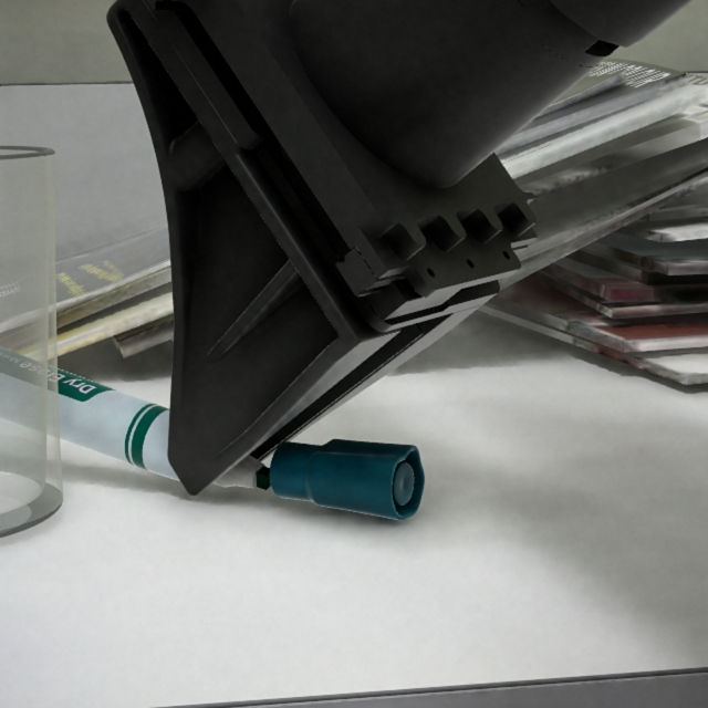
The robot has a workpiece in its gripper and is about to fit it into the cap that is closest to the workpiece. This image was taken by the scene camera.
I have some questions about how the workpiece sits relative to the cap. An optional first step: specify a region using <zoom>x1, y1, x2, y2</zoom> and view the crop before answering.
<zoom>190, 400, 330, 540</zoom>
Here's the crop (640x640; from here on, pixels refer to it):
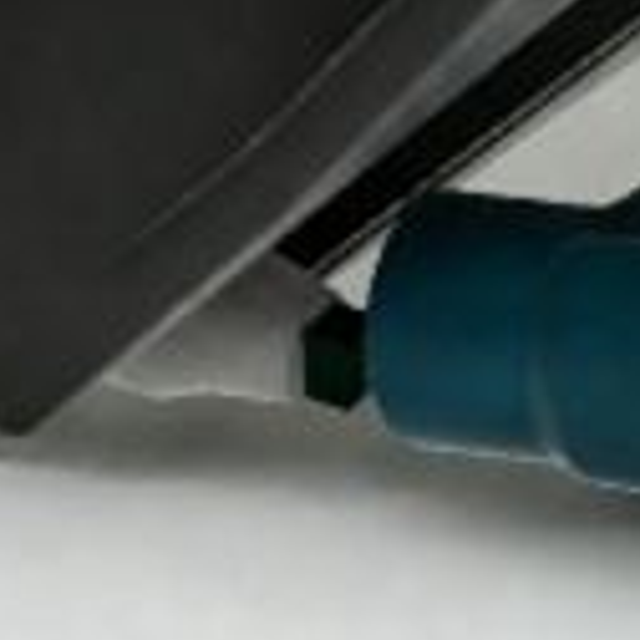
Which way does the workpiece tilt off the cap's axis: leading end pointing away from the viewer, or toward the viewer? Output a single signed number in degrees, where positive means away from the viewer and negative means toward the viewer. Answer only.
3
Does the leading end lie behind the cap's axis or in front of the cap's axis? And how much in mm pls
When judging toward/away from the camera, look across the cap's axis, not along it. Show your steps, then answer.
Leading end at (397, 365), cap at (430, 317)
Gap along the axis ≈ 3.6 mm
Pushed straight in, it lands at (453, 372)
Its miss has a component of 29.5 px away from the viewer
Scale that way ≈ 9.58 px/mm
Offset = 29.5 / 9.58 = 3.1 mm
=> behind, 3.1 mm
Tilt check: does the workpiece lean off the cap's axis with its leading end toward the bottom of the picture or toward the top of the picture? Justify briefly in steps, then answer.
Leading end at (397, 365)
10 mm back along its center line: (246, 311)
If it were straight, that would be at (244, 346)
The difference has a component of 34.9 px toward the top of the picture
At about 18.18 px/mm, that's 34.9 / 18.18 = 1.9 mm
Its tail end leans asin(1.9 / 10) = 11° that way, so its leading end points toward the bottom of the picture
=> down
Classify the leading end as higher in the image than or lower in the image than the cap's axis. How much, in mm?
lower, 2.8 mm
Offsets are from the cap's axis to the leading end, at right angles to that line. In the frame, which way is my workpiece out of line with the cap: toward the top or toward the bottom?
bottom
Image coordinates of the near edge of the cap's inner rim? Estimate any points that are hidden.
(370, 310)
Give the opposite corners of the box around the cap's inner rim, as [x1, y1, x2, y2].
[368, 204, 490, 430]
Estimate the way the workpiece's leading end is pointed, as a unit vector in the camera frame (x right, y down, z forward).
[0.85, 0.27, -0.45]
